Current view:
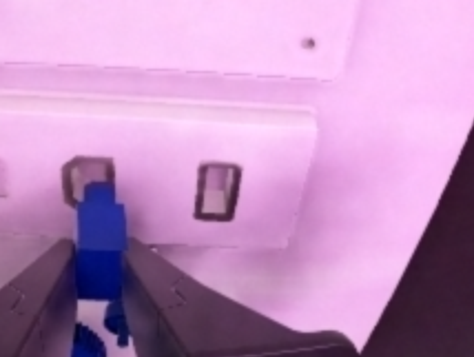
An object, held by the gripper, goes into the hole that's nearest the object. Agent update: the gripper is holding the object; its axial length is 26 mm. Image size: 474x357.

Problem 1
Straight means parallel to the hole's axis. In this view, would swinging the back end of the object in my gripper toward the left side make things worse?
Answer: No

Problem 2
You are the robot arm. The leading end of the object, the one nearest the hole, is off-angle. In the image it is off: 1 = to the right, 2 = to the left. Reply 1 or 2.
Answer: 2

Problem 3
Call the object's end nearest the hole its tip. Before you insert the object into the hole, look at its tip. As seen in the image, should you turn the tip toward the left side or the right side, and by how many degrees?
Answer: The right side, 8 degrees

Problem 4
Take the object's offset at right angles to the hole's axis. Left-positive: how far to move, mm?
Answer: 2.8 mm

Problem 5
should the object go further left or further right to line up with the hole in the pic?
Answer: further left
